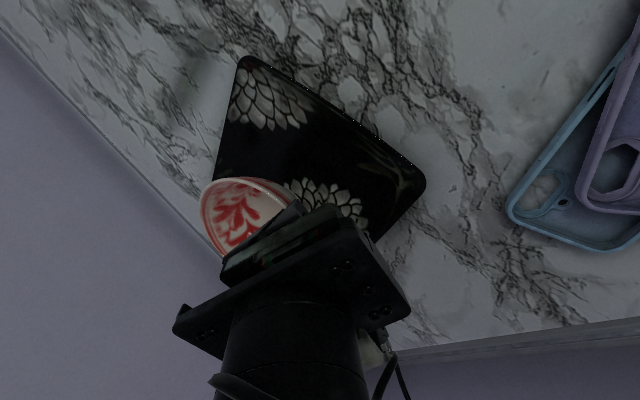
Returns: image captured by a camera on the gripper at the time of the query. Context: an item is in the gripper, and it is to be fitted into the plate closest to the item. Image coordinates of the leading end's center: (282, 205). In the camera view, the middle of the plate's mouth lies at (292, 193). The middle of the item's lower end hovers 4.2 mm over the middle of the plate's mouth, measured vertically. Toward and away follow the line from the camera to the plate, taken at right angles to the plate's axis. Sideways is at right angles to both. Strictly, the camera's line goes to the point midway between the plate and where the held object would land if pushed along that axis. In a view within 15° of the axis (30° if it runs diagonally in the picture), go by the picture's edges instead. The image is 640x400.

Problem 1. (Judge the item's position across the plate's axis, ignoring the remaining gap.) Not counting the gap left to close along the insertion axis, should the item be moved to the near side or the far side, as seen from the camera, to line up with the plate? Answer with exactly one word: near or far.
near

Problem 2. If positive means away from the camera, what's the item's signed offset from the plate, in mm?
+18 mm
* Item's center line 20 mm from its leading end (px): (273, 215)
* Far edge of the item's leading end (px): (271, 215)
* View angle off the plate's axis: 42°
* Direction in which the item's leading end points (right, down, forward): [0.39, -0.50, 0.78]
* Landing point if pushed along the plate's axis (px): (284, 203)
